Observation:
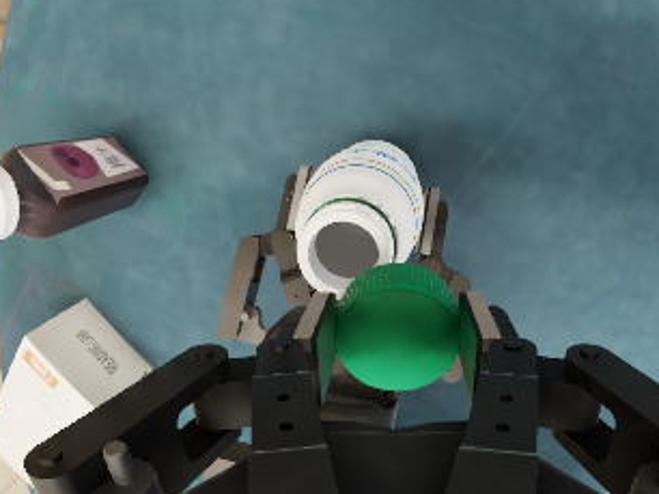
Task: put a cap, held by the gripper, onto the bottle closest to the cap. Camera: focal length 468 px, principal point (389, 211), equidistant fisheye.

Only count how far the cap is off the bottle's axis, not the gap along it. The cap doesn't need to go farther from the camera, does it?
No, it doesn't.

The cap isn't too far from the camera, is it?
Yes, it is.

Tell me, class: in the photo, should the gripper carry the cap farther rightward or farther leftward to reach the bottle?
It should carry it farther leftward.

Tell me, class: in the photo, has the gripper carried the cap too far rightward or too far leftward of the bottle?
It has carried it too far rightward.

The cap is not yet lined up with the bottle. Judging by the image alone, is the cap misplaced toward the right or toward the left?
Toward the right

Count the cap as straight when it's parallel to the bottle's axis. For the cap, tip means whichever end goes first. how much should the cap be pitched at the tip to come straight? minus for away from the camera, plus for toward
-6.4°

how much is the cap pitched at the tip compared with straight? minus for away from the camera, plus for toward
+6.4°

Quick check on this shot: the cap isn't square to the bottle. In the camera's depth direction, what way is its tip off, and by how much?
Toward the camera, 6.4°
